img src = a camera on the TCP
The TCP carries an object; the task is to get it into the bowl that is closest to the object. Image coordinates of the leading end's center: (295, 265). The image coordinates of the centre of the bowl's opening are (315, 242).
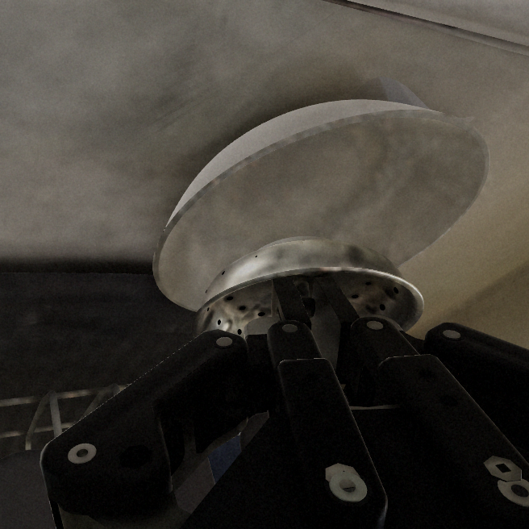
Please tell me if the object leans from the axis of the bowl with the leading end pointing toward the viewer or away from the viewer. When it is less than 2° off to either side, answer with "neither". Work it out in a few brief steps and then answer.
Leading end at (295, 265)
10 mm back along its center line: (298, 288)
If it were straight, that would be at (303, 288)
The difference has a component of 1.2 px toward the viewer
At about 1.01 px/mm, that's 1.2 / 1.01 = 1.2 mm
Its rear end leans asin(1.2 / 10) = 7° that way, so its leading end points away from the viewer
=> away
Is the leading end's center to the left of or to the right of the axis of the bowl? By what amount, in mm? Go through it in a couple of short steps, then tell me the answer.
Leading end at (295, 265), bowl at (315, 242)
Gap along the axis ≈ 14.0 mm
Pushed straight in, it lands at (284, 234)
Its miss has a component of 26.4 px to the left
Scale that way ≈ 2.54 px/mm
Offset = 26.4 / 2.54 = 10.4 mm
=> left, 10.4 mm
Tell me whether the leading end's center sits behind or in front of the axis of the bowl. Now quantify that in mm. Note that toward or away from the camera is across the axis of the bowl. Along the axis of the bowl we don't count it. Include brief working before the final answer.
Leading end at (295, 265), bowl at (315, 242)
Gap along the axis ≈ 14.0 mm
Pushed straight in, it lands at (284, 234)
Its miss has a component of 19.1 px toward the viewer
Scale that way ≈ 1.15 px/mm
Offset = 19.1 / 1.15 = 16.6 mm
=> in front, 16.6 mm
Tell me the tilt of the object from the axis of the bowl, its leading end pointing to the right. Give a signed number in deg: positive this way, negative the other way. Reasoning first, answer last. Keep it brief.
Leading end at (295, 265)
10 mm back along its center line: (298, 288)
If it were straight, that would be at (303, 288)
The difference has a component of 5.1 px to the left
At about 2.75 px/mm, that's 5.1 / 2.75 = 1.9 mm
Its rear end leans asin(1.9 / 10) = 11° that way, so its leading end points to the right
=> +11
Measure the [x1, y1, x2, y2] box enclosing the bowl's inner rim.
[160, 118, 480, 313]
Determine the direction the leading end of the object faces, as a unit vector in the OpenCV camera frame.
[-0.04, -0.90, 0.44]
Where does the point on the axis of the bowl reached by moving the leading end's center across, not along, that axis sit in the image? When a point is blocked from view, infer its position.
(327, 271)
